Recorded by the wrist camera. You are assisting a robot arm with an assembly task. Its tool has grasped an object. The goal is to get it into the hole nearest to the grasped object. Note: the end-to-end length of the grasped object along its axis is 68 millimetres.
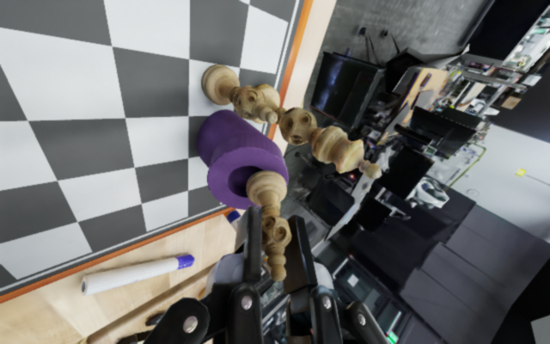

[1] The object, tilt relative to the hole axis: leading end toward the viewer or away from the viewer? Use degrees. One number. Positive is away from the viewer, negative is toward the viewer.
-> 1
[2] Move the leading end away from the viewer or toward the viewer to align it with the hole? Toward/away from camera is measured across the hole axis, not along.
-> Toward
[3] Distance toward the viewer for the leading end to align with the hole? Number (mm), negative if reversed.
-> 1.9
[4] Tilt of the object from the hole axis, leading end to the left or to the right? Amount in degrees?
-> 0°
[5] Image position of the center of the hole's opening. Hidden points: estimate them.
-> (249, 182)
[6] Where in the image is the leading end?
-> (266, 184)
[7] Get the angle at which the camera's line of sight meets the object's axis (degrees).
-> 40°
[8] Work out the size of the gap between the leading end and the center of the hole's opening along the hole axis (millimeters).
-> 1.6 mm
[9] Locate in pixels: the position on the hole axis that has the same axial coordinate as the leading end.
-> (249, 184)
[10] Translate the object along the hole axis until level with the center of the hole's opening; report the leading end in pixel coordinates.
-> (266, 183)
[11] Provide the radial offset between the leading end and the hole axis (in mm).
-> 12.8 mm
